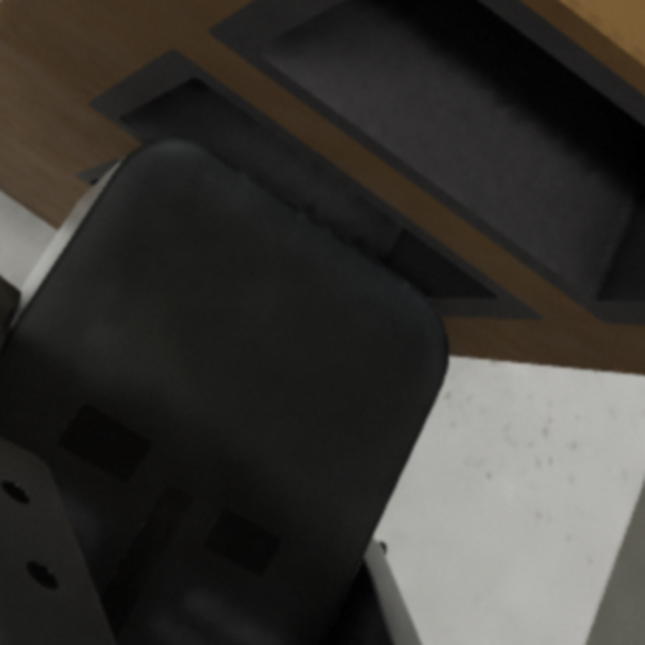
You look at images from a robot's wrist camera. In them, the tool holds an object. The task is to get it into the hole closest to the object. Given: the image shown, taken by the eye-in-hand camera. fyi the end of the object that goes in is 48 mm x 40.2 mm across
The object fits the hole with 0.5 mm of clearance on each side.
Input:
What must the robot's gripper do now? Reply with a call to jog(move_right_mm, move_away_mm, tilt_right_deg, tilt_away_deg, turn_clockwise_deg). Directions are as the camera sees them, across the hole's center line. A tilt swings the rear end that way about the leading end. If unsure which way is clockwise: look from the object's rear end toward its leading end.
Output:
jog(0.0, 0.4, 0, 0, 5)
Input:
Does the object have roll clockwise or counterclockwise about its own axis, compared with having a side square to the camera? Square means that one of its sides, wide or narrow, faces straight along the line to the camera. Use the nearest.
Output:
clockwise
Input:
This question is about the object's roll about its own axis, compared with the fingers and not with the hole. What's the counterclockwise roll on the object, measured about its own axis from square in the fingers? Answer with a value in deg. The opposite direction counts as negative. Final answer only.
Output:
1
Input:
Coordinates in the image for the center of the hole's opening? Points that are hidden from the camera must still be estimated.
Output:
[291, 200]
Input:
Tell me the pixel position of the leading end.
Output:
[274, 231]
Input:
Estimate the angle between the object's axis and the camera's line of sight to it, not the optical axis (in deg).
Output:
77°
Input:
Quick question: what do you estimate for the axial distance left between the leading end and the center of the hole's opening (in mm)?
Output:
5 mm
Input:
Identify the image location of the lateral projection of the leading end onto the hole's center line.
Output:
[273, 232]
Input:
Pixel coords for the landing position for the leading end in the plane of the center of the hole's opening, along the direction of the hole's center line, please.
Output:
[292, 199]
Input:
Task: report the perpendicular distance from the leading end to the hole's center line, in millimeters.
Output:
0 mm
